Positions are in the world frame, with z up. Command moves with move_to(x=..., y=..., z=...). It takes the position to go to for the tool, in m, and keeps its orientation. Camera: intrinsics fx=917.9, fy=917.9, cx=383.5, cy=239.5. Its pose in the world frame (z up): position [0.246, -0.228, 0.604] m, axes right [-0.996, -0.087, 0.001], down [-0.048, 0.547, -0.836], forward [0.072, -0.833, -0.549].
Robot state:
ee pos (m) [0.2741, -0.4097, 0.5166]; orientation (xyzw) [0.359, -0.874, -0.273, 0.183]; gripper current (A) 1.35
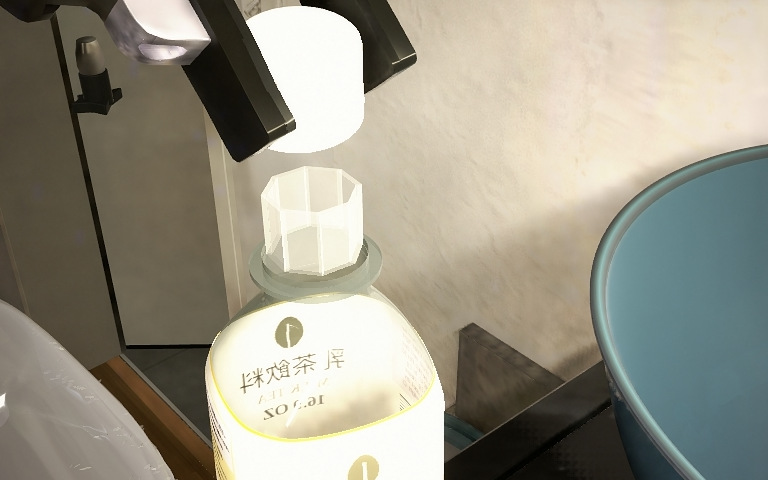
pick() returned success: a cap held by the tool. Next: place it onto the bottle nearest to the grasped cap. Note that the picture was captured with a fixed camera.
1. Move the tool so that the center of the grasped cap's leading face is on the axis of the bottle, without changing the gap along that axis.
move_to(x=0.2718, y=-0.4059, z=0.5166)
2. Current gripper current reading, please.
1.35 A
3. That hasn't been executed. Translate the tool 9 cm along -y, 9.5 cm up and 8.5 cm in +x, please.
move_to(x=0.3591, y=-0.4997, z=0.6116)
